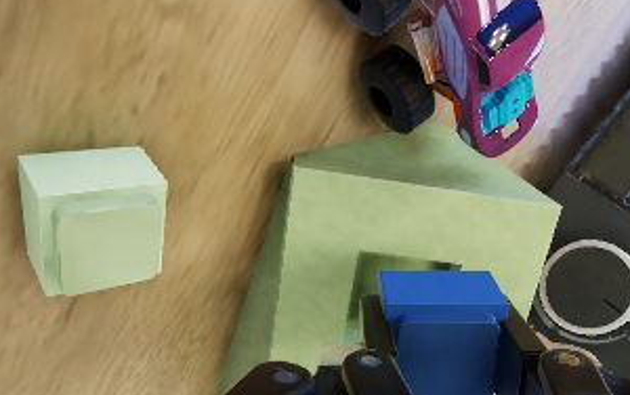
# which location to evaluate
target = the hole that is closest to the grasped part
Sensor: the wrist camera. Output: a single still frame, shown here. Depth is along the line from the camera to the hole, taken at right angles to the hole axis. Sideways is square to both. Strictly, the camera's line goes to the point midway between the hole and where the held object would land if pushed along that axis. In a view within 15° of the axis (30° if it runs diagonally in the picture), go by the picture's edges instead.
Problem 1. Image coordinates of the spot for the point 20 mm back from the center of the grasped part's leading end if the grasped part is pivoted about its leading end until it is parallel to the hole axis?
[443, 351]
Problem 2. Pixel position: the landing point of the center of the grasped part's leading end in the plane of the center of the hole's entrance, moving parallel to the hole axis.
[416, 285]
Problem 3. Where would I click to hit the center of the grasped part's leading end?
[430, 318]
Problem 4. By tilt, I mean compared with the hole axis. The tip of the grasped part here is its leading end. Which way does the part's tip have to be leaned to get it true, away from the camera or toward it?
Away
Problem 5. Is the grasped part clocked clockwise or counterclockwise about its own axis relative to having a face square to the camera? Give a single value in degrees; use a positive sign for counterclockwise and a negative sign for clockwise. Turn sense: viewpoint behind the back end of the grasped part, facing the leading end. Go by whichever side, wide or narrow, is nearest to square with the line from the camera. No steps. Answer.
-20.0
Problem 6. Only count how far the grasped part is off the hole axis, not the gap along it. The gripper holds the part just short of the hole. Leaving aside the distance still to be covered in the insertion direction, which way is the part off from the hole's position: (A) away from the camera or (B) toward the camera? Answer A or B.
B
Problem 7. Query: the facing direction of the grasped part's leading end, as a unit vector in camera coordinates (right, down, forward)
[-0.01, -0.46, 0.89]
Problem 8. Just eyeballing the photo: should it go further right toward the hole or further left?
It should go further left.
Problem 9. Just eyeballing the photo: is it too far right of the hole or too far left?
It's too far right.
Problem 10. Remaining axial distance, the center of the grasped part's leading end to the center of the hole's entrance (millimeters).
25.7 mm
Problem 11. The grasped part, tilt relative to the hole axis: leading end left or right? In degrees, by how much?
Right, 1.8 deg
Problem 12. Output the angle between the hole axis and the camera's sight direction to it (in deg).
26.0 deg
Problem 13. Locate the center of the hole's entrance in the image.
[400, 305]
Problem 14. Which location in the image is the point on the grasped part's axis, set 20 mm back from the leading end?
[442, 356]
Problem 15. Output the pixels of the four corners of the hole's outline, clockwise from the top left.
[358, 250], [462, 264], [438, 355], [342, 343]
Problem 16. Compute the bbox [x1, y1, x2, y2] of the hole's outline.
[342, 250, 462, 355]
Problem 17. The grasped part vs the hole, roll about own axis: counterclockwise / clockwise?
Counterclockwise
